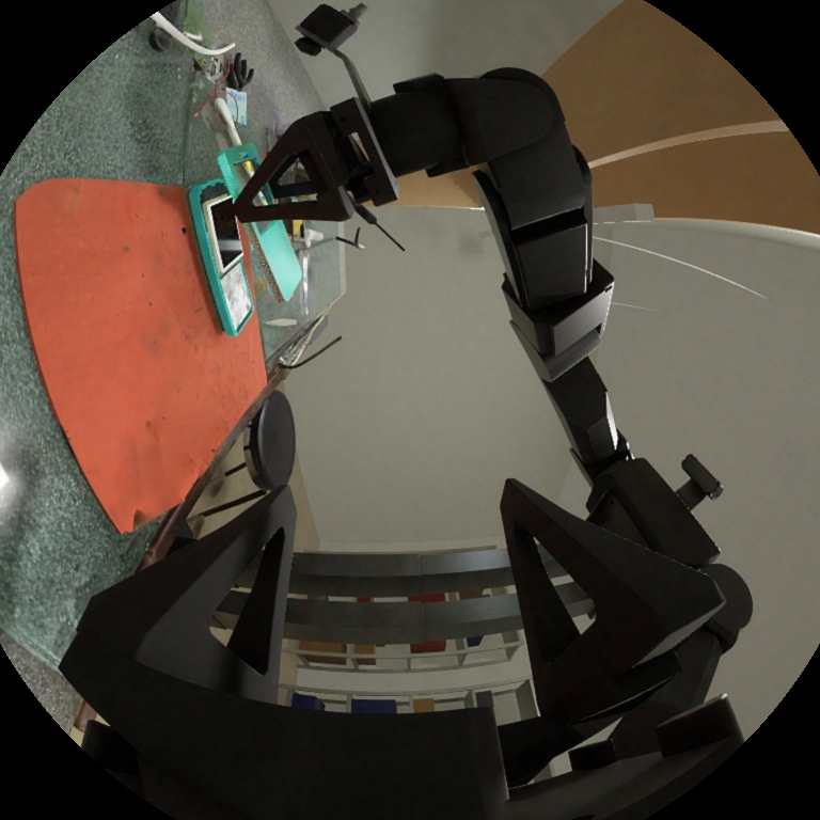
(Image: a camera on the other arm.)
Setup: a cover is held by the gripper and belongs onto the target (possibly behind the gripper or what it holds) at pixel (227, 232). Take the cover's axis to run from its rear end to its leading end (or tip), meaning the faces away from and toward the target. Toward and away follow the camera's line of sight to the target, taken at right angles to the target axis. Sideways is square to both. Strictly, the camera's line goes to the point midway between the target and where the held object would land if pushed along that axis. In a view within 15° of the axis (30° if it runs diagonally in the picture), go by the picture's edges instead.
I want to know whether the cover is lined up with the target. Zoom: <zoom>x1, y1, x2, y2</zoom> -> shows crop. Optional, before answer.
<zoom>150, 130, 430, 410</zoom>
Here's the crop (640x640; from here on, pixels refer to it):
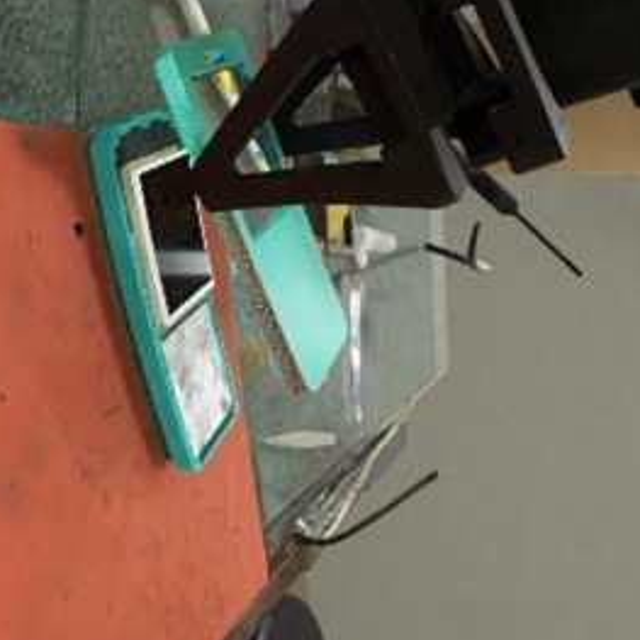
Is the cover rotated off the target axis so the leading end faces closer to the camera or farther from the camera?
farther
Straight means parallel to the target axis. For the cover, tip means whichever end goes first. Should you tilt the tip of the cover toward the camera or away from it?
toward
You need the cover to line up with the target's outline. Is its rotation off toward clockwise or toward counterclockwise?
It's off toward counterclockwise.
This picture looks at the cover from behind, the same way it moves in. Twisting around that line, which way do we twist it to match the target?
Clockwise.
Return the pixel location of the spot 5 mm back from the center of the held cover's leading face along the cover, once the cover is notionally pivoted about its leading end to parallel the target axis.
[261, 216]
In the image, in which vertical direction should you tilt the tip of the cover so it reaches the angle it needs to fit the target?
Up
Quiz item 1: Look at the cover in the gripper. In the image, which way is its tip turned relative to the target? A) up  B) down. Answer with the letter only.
B
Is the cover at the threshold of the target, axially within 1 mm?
no
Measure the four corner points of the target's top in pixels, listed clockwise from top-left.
[134, 170], [189, 147], [215, 285], [169, 326]
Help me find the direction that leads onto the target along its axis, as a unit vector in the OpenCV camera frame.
[-1.00, 0.02, -0.04]
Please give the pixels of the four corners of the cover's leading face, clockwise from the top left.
[147, 72], [219, 50], [328, 335], [289, 403]
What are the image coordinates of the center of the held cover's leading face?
[247, 219]
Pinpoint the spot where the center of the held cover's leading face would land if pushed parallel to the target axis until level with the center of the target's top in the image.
[176, 233]
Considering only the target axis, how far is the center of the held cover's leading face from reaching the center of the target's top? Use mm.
26.9 mm
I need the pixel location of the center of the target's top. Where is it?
[178, 233]
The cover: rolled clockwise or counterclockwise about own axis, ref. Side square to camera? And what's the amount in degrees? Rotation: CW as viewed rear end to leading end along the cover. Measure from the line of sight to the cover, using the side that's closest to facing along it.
counterclockwise, 10°
